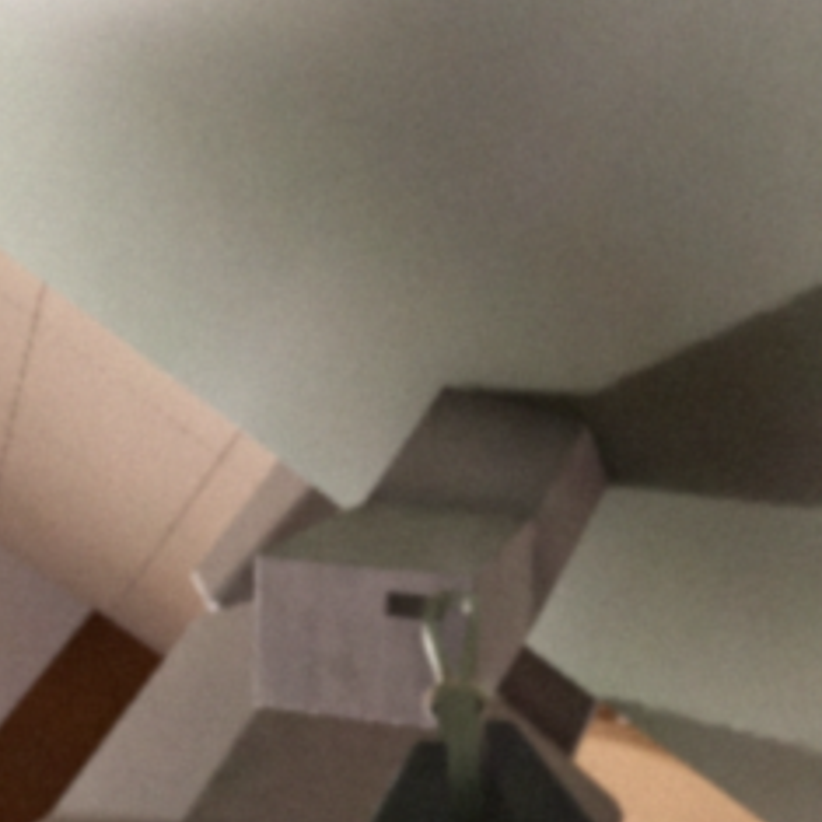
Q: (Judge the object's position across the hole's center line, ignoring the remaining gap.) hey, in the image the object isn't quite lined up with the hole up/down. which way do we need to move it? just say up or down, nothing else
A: down
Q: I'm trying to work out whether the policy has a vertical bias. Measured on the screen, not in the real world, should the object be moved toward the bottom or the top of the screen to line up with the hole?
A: Bottom
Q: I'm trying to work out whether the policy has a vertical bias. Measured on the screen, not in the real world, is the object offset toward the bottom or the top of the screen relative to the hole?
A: Top
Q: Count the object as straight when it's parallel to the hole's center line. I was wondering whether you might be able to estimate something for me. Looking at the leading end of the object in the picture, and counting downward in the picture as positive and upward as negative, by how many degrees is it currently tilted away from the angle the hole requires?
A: -2°
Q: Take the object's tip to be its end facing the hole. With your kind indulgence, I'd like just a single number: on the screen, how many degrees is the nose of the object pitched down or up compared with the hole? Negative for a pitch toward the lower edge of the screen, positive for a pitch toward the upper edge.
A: +2°
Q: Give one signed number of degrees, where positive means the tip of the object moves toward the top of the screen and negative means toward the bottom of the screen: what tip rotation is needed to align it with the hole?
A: -2
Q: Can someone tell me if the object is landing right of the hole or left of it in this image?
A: It's landing right of it.
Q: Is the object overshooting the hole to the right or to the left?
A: right
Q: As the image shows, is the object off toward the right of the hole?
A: Yes
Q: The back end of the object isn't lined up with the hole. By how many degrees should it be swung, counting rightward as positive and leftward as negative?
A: -15°
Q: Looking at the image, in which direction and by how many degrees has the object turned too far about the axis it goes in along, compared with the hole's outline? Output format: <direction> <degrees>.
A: counterclockwise 6
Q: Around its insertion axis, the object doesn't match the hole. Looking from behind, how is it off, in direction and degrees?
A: Counter-clockwise by 6°
